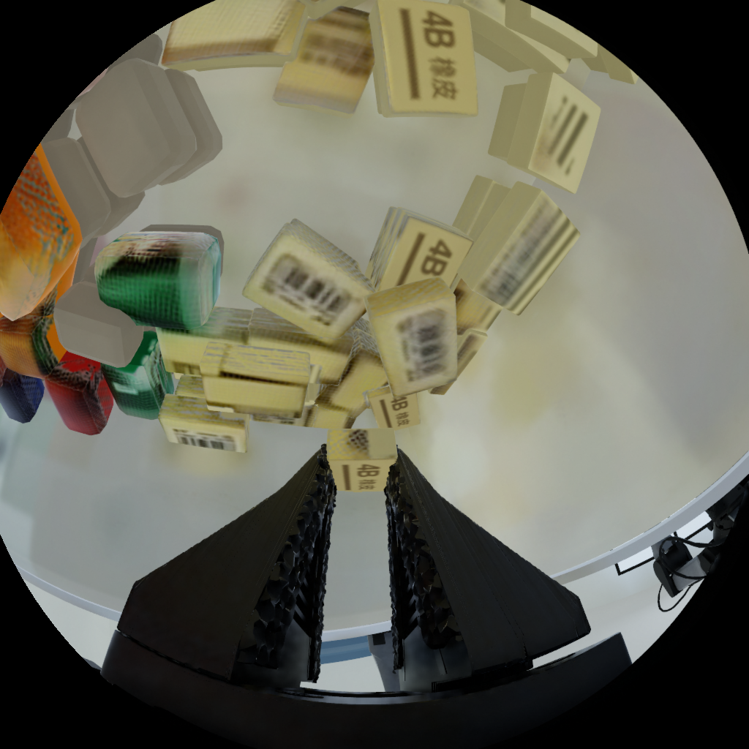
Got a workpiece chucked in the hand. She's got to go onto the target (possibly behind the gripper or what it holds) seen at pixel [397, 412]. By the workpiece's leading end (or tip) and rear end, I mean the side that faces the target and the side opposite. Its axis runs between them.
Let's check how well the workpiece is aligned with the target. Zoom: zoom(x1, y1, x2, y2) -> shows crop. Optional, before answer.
zoom(200, 340, 460, 600)
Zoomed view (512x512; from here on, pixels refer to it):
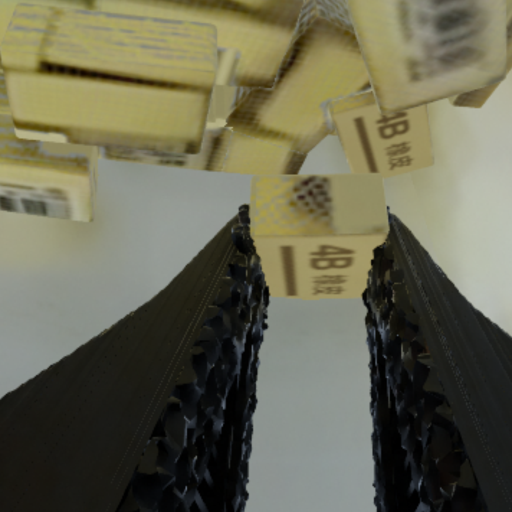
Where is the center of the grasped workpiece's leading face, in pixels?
(316, 216)
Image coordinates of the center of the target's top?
(388, 143)
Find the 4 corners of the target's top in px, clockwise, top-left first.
(328, 114), (427, 87), (436, 166), (355, 188)
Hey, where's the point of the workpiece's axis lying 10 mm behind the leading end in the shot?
(318, 267)
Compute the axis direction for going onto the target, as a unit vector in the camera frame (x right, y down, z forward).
[-0.17, -0.71, 0.68]
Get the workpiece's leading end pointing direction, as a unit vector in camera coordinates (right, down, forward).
[-0.06, -0.75, 0.66]
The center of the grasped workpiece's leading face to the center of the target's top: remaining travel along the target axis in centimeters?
1.39 cm
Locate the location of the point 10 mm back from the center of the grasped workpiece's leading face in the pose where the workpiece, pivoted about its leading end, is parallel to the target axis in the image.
(324, 266)
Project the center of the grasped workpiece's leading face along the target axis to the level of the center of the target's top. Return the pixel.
(306, 154)
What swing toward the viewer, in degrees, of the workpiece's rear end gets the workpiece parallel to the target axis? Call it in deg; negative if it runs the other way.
1
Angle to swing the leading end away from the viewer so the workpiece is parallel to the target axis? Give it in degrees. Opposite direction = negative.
1
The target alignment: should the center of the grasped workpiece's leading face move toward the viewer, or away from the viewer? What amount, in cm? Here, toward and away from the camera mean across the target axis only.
0.22 cm away
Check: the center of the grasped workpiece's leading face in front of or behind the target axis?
In front
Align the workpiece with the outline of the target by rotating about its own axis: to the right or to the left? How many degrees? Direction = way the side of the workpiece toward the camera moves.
14° left
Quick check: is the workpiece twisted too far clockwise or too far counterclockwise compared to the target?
clockwise
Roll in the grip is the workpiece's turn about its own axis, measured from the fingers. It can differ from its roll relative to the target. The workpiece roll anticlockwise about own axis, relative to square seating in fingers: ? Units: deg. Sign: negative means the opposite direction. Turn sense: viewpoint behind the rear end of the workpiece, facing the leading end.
0
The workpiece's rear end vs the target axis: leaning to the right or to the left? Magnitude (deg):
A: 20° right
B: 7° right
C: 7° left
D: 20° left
C
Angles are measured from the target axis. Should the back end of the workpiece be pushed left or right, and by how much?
Right, 7°
